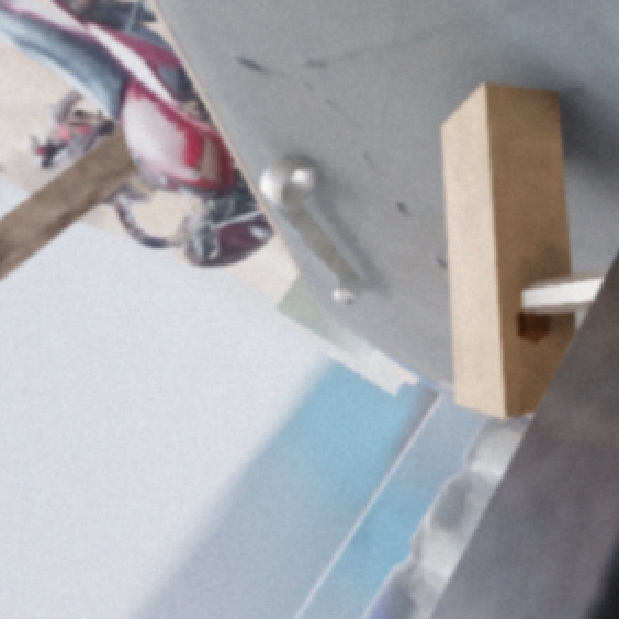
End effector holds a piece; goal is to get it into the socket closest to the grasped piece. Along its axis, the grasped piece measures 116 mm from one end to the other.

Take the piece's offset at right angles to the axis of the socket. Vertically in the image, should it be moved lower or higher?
Lower
